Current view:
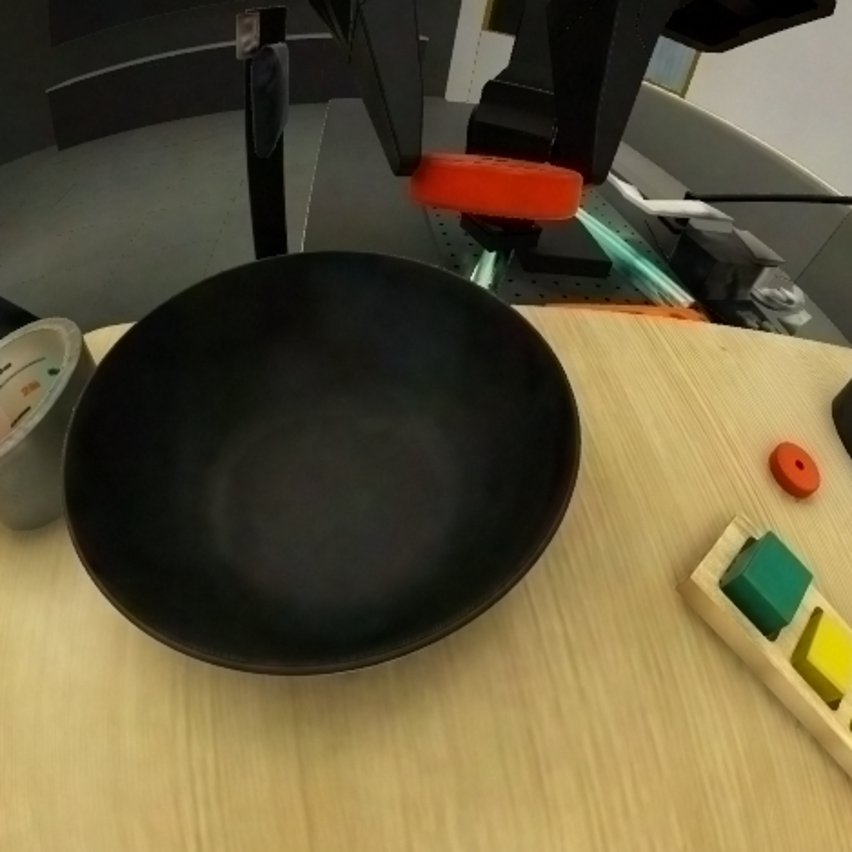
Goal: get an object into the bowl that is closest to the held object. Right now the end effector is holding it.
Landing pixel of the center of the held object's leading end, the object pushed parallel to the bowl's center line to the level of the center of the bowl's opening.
(454, 397)

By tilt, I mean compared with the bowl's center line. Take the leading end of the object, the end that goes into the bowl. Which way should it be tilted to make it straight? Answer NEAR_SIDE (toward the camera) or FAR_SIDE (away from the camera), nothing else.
FAR_SIDE

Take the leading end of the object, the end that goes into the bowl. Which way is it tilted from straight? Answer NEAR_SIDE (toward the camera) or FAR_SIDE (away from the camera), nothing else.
NEAR_SIDE

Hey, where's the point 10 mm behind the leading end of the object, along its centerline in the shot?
(497, 160)

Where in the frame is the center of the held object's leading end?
(492, 203)

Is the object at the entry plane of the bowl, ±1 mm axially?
No

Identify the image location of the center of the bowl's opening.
(308, 383)

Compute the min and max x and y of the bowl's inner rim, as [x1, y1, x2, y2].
[64, 252, 573, 661]

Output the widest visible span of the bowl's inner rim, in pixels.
514 px

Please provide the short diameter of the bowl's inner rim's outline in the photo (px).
407 px
